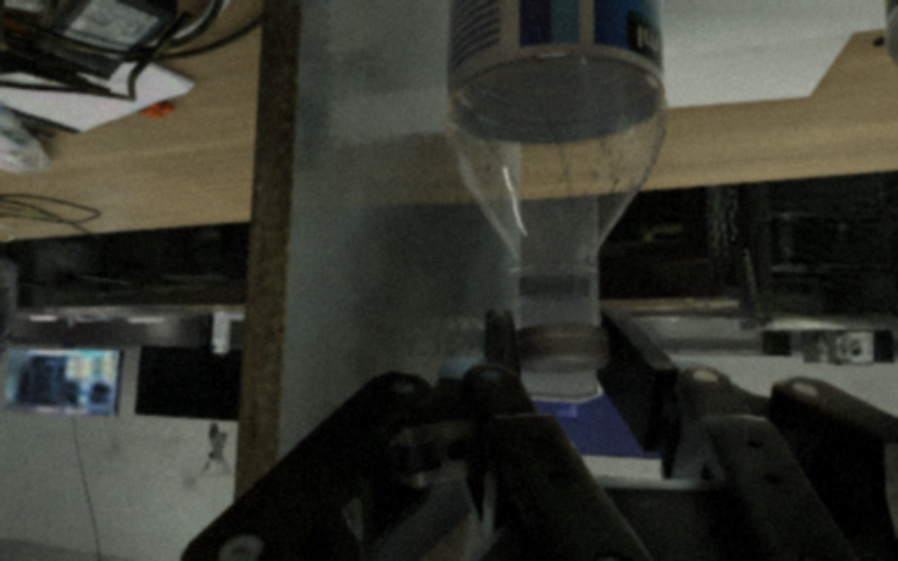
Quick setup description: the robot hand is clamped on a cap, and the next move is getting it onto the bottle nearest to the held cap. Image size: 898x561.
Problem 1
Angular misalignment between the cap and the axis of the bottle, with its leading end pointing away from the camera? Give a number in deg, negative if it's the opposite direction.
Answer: 9

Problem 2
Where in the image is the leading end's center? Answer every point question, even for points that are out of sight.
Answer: (558, 333)

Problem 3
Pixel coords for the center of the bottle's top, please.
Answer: (553, 298)

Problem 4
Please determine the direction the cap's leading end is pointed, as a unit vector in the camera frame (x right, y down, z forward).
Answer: [-0.01, -0.96, 0.29]

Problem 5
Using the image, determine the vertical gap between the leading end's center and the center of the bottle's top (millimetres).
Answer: 10.8

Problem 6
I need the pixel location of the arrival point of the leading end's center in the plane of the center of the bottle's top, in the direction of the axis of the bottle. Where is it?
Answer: (558, 294)

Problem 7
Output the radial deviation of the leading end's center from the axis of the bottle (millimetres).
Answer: 10.6
